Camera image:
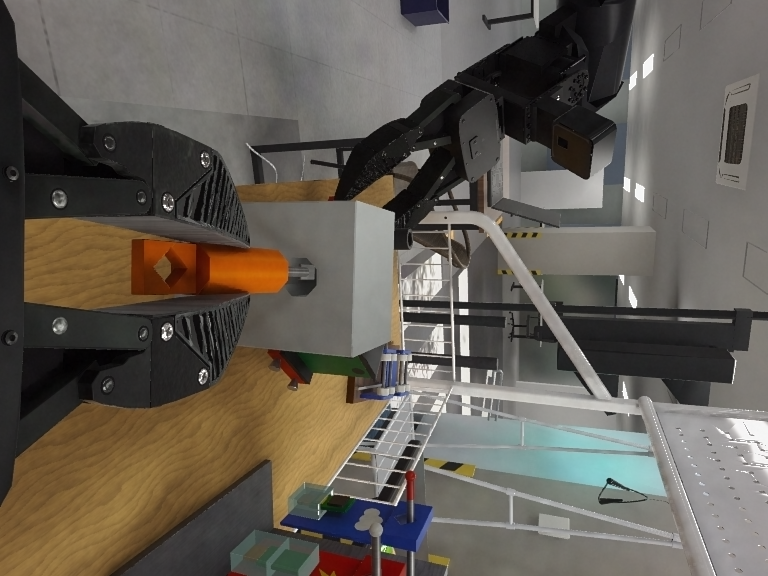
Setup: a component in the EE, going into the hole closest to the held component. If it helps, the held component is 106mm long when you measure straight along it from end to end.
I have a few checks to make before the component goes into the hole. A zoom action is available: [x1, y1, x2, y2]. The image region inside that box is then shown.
[190, 160, 390, 360]
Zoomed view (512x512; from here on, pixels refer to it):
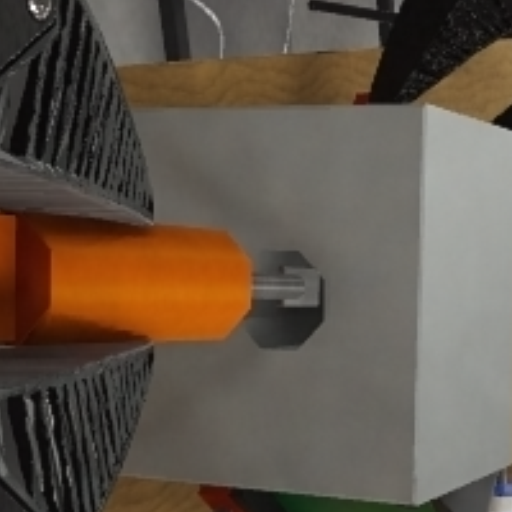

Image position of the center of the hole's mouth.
(279, 299)

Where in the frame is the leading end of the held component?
(316, 287)

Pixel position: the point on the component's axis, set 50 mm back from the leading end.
(155, 282)

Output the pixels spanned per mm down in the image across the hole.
4.8

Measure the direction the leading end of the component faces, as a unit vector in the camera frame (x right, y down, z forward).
[0.41, -0.01, 0.91]

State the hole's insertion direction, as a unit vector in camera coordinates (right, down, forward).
[0.34, -0.04, 0.94]

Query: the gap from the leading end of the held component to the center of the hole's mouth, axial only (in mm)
5.2 mm

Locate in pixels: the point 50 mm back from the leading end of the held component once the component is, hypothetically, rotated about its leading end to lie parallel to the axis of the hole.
(173, 291)

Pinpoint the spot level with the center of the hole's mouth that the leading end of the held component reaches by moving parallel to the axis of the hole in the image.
(328, 287)

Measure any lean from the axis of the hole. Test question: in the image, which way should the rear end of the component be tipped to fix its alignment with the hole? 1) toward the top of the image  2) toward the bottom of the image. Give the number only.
2

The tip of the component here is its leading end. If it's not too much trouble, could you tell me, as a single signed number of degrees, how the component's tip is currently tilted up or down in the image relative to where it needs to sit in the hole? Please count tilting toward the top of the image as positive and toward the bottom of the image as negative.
-1.7°

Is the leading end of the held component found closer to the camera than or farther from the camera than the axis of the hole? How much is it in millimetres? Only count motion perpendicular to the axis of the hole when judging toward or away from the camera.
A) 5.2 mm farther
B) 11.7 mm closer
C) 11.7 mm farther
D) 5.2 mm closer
B

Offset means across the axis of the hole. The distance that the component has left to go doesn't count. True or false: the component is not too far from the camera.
True

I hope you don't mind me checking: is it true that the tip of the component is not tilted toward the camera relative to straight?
No

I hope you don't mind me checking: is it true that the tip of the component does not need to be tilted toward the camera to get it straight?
Yes
